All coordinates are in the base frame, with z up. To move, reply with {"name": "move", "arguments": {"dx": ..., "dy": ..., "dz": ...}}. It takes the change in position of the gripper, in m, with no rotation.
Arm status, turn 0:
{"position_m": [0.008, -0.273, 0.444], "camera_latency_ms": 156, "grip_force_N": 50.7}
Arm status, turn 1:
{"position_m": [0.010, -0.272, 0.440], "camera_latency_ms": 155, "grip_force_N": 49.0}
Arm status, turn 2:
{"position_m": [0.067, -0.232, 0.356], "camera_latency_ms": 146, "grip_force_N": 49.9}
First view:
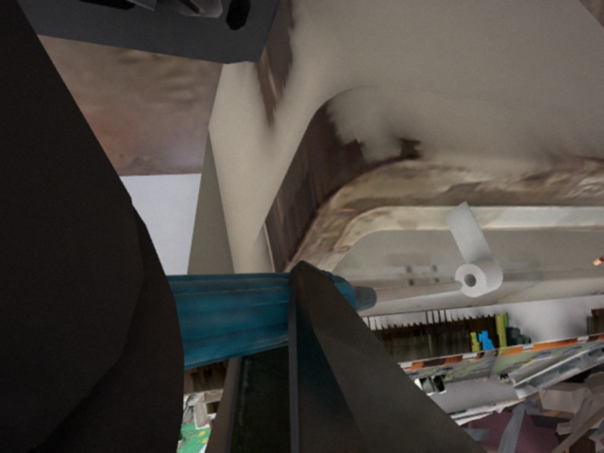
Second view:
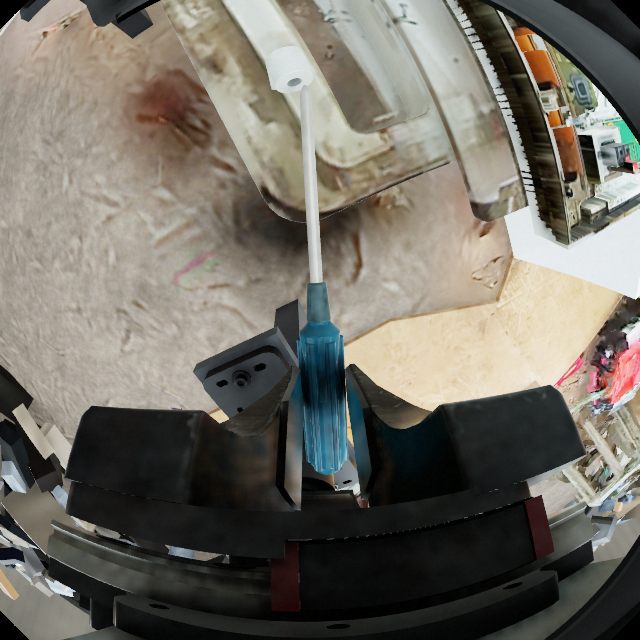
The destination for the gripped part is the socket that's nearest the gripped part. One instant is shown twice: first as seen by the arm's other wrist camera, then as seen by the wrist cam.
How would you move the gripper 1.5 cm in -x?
{"name": "move", "arguments": {"dx": -0.015, "dy": 0.000, "dz": 0.000}}
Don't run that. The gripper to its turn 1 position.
{"name": "move", "arguments": {"dx": -0.057, "dy": -0.040, "dz": 0.084}}
